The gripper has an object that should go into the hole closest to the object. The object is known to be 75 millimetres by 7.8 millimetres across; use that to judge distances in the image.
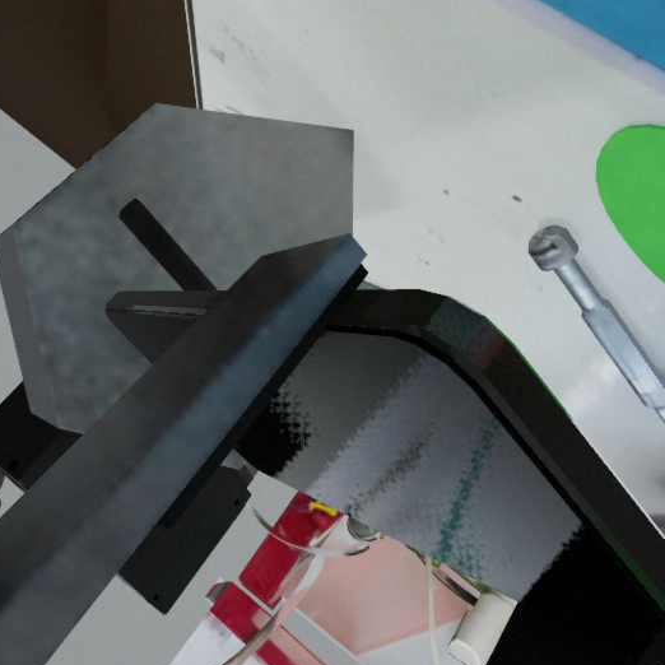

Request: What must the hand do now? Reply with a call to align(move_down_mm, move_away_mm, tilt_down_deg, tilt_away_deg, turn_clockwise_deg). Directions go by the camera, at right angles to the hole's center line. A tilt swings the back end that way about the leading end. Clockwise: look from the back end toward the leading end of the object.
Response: align(-31.7, 12.4, -2, 1, 1)

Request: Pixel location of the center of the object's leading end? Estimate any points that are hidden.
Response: [185, 382]

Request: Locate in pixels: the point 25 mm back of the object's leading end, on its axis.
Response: [214, 391]

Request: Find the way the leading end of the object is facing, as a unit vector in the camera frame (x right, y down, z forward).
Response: [-0.42, 0.03, 0.91]

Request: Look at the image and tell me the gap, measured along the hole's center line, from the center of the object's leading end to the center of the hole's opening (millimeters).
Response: 22

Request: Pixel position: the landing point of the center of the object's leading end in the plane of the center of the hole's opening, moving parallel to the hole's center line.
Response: [162, 378]
